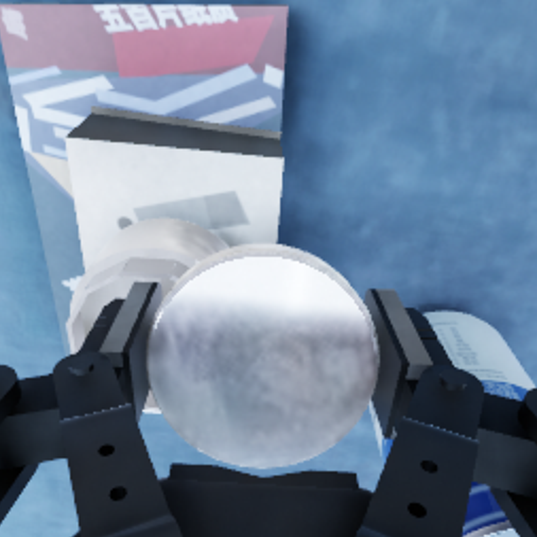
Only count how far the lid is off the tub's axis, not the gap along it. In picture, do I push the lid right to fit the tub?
No
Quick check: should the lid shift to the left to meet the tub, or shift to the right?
It should shift to the left.
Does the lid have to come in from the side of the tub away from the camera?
No
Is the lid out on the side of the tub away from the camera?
No
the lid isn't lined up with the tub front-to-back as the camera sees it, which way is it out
forward, toward the camera
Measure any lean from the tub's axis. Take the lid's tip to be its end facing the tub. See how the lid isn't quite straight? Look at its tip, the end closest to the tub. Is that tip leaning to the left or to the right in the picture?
Right
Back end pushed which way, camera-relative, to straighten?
Away from the camera.
